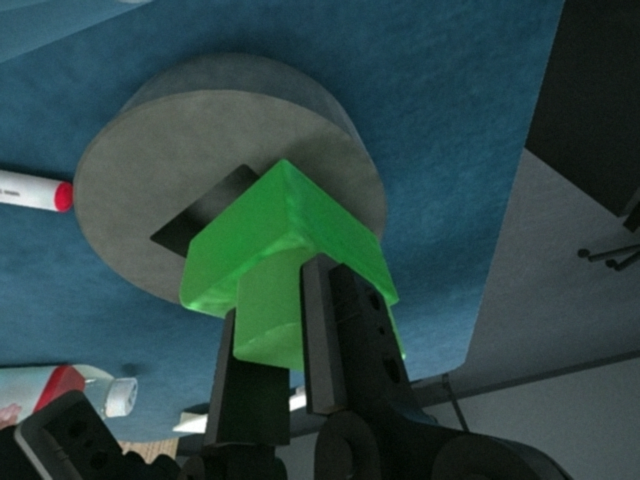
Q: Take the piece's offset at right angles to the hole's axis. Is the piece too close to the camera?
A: Yes.
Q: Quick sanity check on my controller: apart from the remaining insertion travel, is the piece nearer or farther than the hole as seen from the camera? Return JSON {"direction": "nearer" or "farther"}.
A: {"direction": "nearer"}
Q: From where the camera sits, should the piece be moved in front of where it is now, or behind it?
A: behind
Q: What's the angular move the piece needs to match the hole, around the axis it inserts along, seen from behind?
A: 5.9 degrees clockwise
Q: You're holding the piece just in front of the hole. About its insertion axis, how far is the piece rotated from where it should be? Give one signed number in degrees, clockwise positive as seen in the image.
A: -5.9°
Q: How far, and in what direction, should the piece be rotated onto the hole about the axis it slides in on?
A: 5.9 degrees clockwise
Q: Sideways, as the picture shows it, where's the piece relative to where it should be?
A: Too far right
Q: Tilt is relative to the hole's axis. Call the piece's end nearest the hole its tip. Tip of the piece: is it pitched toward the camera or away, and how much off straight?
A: Toward, 3.2°
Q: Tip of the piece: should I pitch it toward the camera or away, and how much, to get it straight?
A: Away, 3.2°
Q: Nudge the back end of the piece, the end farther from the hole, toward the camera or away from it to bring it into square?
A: Toward the camera
